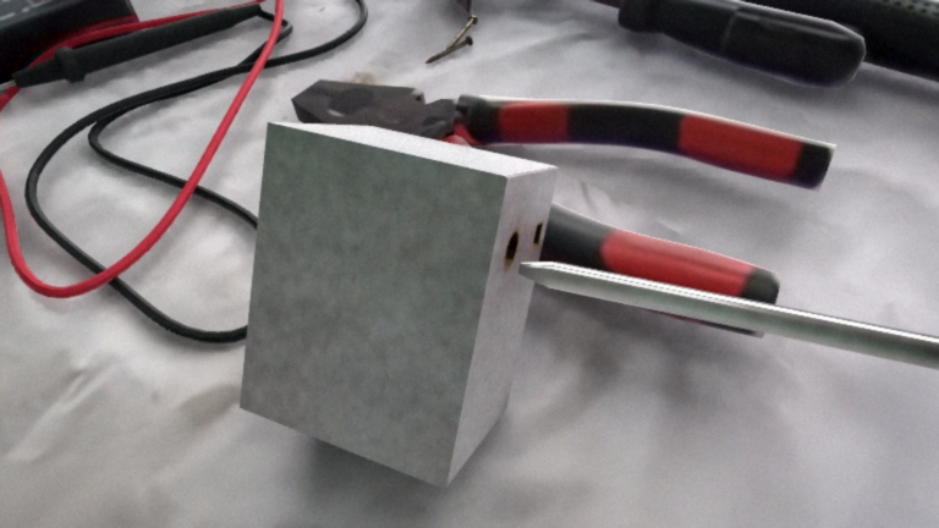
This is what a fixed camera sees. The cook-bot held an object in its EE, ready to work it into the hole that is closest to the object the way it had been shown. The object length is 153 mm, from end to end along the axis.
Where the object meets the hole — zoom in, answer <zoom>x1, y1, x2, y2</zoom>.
<zoom>440, 140, 660, 360</zoom>
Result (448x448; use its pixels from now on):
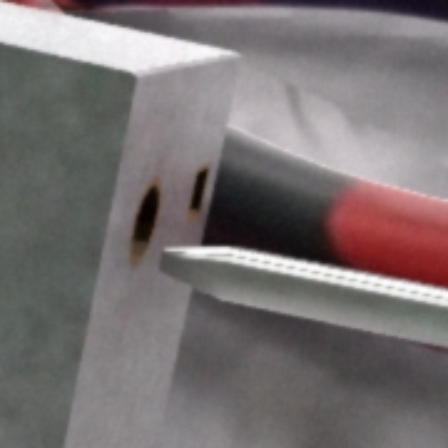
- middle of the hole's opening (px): [145, 221]
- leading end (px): [163, 260]
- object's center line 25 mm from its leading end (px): [439, 316]
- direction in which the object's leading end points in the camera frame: [-0.92, -0.19, 0.35]
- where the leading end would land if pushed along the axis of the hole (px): [136, 252]
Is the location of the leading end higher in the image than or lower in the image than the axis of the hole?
lower
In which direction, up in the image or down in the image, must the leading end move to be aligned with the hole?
up
